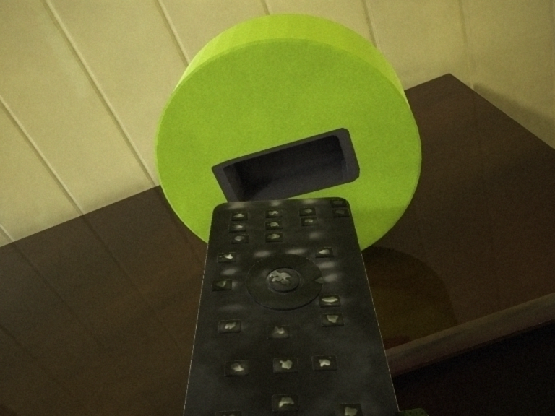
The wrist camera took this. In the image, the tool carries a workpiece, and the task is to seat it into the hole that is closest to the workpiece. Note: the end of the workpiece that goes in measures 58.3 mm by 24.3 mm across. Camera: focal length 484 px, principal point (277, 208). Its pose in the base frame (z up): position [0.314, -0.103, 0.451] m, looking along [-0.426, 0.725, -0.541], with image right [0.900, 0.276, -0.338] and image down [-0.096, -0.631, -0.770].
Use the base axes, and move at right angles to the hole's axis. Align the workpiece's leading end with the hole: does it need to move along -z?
no
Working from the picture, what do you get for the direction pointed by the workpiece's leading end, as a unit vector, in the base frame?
[-0.30, 0.95, 0.03]
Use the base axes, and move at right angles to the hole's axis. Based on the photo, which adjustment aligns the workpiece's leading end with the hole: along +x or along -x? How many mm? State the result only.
0.8 mm +x
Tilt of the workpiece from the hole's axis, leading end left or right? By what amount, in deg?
4° left
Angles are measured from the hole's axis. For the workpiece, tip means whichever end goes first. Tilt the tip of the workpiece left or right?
Right
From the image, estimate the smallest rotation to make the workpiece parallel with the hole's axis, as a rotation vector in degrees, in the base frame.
[-2, 0, -4]
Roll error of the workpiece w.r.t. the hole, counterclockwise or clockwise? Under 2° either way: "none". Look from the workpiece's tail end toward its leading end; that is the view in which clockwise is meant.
clockwise
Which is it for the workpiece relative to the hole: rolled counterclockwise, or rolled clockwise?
clockwise
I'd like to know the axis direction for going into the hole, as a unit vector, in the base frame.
[-0.23, 0.97, 0.00]
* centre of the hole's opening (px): (286, 172)
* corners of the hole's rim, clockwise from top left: (221, 166), (337, 133), (350, 178), (240, 206)
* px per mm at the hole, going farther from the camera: 1.7
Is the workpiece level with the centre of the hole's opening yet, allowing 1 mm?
no
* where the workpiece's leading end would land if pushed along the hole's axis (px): (285, 174)
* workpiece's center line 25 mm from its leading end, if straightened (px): (278, 256)
